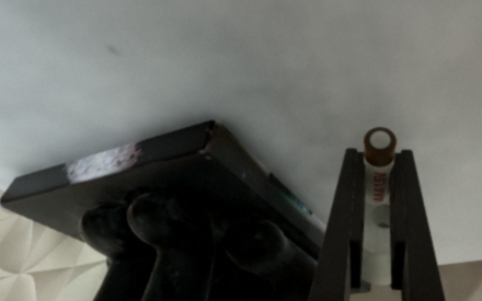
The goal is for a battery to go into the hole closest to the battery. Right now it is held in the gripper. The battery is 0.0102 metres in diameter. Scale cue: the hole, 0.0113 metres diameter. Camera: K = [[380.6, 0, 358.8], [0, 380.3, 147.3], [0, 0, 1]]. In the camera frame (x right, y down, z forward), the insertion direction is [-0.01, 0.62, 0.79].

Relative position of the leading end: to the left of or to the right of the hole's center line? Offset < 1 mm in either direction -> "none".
left
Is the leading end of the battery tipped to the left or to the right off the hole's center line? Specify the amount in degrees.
0°
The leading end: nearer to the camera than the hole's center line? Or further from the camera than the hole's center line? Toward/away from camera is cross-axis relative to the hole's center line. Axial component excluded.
further
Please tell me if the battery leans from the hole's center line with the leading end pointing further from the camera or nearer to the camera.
further
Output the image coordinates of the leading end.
[377, 193]
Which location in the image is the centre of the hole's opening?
[384, 215]
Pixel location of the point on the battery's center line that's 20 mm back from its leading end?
[378, 172]
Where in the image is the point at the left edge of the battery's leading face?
[364, 192]
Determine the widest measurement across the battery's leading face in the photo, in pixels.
25
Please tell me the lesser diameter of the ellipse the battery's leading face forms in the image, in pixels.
23
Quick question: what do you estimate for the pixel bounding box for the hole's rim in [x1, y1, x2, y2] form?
[371, 204, 398, 228]
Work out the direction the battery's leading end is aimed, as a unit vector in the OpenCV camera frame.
[0.02, 0.49, 0.87]
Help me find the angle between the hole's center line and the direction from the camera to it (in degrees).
28
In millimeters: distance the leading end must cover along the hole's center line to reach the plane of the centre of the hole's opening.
11.6 mm
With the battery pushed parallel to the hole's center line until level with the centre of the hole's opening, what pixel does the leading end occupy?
[375, 207]
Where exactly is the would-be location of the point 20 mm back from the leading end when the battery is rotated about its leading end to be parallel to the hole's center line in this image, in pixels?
[379, 165]
